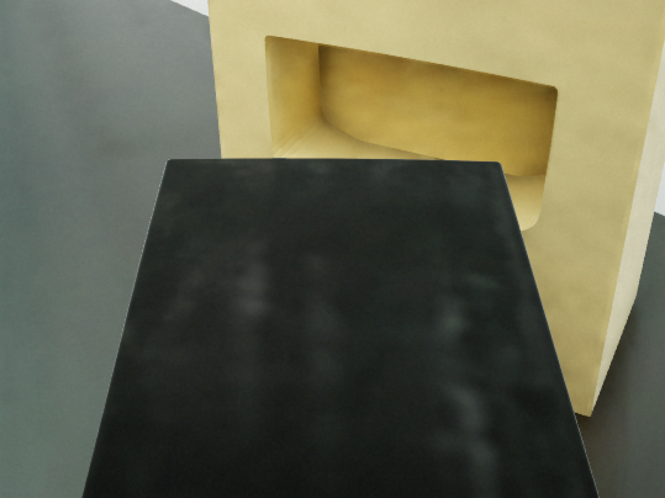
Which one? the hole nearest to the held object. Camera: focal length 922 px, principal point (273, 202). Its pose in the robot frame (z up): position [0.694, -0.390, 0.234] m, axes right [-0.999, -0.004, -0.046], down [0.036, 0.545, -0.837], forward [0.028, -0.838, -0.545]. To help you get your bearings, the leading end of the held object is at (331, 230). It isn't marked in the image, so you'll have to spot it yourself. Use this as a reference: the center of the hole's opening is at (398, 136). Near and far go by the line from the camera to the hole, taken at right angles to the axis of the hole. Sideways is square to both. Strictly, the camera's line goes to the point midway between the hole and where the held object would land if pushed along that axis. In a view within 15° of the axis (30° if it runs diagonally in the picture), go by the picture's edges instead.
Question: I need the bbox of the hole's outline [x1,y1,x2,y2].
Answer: [264, 32, 559, 245]
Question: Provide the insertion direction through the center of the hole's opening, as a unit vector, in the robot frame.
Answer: [-0.49, -0.87, 0.00]
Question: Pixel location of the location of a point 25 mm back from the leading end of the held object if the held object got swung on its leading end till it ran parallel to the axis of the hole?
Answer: (255, 316)
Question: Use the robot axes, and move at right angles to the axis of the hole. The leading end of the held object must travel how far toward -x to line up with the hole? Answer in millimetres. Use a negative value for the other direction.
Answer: 0
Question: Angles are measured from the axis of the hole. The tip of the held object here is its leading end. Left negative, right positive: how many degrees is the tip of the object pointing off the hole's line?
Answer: -23°
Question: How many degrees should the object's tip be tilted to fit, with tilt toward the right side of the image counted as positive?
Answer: 23°
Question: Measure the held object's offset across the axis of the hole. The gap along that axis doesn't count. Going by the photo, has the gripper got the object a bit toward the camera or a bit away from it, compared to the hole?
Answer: A bit away from the camera, 3 mm.
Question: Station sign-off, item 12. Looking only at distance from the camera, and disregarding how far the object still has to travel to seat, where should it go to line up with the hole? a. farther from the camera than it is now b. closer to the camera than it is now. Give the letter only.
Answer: b
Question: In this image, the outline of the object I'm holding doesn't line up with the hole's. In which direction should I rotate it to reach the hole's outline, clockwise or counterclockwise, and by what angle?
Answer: Counterclockwise, 2°.
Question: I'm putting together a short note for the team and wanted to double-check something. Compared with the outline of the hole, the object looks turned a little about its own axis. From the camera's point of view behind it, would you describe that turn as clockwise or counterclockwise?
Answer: Clockwise
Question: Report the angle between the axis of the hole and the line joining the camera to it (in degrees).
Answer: 36
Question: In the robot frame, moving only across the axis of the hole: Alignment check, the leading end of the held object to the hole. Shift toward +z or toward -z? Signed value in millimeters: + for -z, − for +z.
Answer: -4
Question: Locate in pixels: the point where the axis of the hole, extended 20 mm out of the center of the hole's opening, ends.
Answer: (351, 188)
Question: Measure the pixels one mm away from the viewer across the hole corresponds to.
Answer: 4.4
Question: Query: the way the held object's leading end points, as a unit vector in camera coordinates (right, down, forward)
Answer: [0.05, -0.57, 0.82]
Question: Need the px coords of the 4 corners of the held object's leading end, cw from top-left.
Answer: (165, 154), (501, 155), (482, 299), (181, 296)
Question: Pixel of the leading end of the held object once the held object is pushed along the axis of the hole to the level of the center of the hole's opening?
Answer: (397, 155)
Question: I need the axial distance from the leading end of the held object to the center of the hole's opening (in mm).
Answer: 28
